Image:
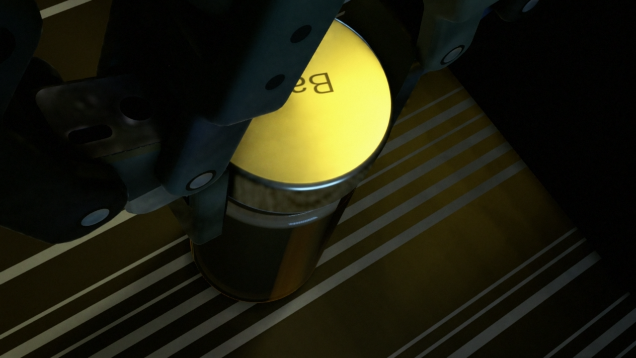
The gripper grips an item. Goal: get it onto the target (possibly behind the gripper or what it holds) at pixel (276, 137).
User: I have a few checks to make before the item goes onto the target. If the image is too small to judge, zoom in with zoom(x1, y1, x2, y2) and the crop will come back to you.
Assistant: zoom(130, 10, 460, 340)
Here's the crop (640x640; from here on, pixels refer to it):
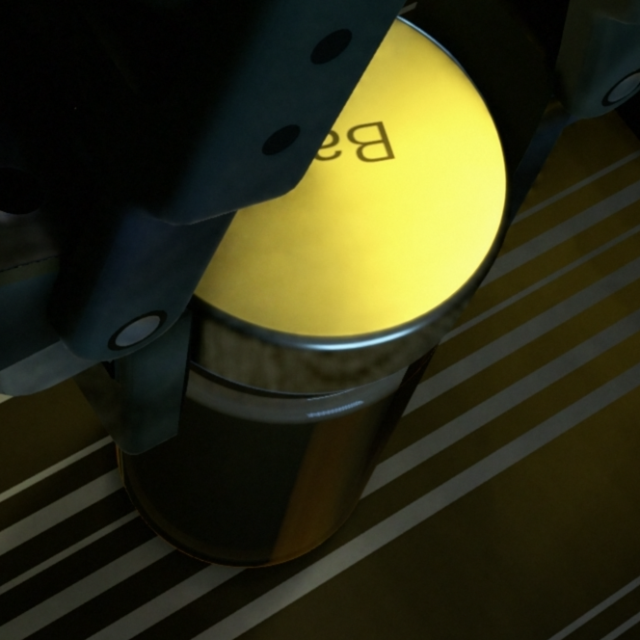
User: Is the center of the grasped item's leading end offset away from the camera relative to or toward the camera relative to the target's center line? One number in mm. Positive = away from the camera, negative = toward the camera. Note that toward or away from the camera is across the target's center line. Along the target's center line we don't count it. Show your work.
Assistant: Lower end at (295, 215), target at (284, 246)
Gap along the axis ≈ 8.6 mm
Pushed straight on, it lands at (288, 250)
Its miss has a component of 3.2 px toward the camera
Scale that way ≈ 7.28 px/mm
Offset = 3.2 / 7.28 = 0.4 mm
Answer: -0.4
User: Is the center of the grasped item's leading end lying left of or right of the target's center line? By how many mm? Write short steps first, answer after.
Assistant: Lower end at (295, 215), target at (284, 246)
Gap along the axis ≈ 8.6 mm
Pushed straight on, it lands at (288, 250)
Its miss has a component of 4.1 px right
Scale that way ≈ 8.29 px/mm
Offset = 4.1 / 8.29 = 0.5 mm
Answer: Right, 0.5 mm
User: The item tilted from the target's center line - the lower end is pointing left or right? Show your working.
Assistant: Lower end at (295, 215)
10 mm back along its center line: (308, 171)
If it were straight, that would be at (304, 170)
The difference has a component of 4.3 px right
At about 9.32 px/mm, that's 4.3 / 9.32 = 0.5 mm
Its top leans asin(0.5 / 10) = 3° that way, so its lower end points left
Answer: Left
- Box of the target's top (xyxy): [107, 100, 455, 410]
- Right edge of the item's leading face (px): (479, 258)
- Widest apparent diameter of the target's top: 352 px
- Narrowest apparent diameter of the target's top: 308 px
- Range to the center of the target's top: 15.2 cm
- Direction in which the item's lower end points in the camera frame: [-0.19, 0.39, 0.90]
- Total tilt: 3°
